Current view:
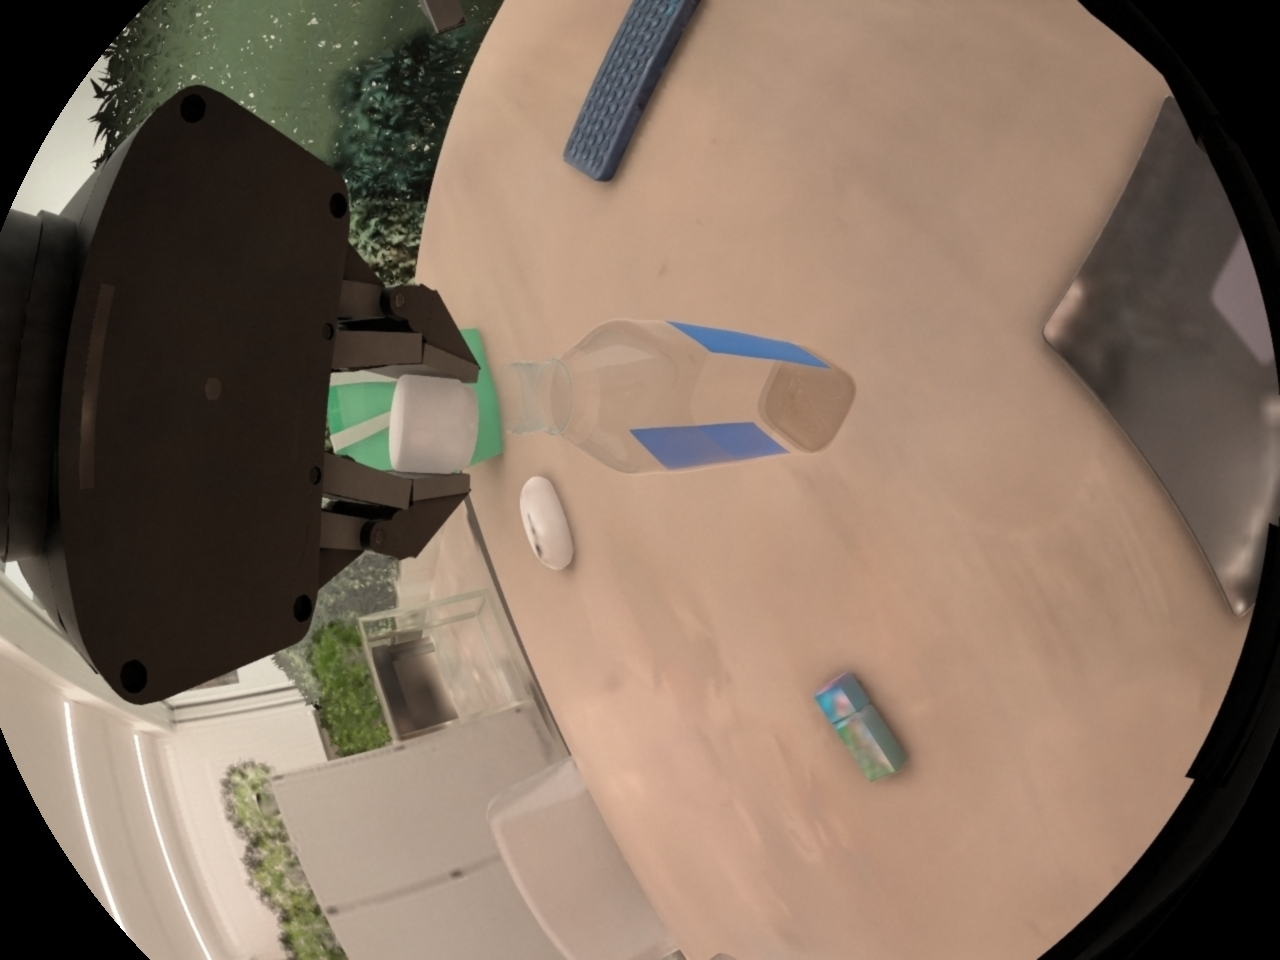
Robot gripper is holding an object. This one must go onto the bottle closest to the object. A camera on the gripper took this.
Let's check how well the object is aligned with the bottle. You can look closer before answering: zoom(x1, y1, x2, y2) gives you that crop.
zoom(340, 300, 590, 550)
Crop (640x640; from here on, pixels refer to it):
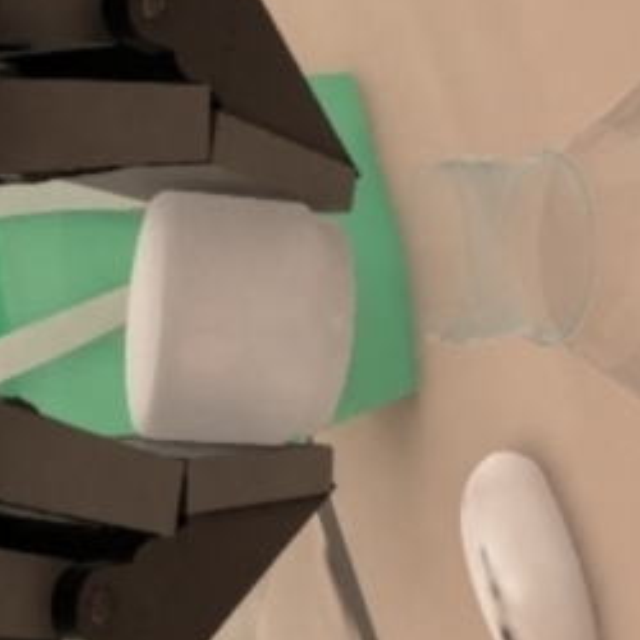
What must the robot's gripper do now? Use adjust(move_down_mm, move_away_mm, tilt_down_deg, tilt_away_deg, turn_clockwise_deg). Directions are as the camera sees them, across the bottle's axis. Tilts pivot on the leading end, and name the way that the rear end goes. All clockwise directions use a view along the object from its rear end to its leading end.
adjust(-9.3, -0.3, 8, -1, 0)
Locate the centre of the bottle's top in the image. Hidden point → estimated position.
(442, 250)
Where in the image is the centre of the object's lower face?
(320, 325)
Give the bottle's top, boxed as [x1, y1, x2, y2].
[407, 155, 483, 345]
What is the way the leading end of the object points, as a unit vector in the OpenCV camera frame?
[0.78, 0.03, 0.63]
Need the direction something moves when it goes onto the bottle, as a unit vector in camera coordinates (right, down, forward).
[0.78, -0.12, 0.62]
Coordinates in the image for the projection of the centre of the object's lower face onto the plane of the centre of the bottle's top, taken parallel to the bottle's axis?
(443, 317)
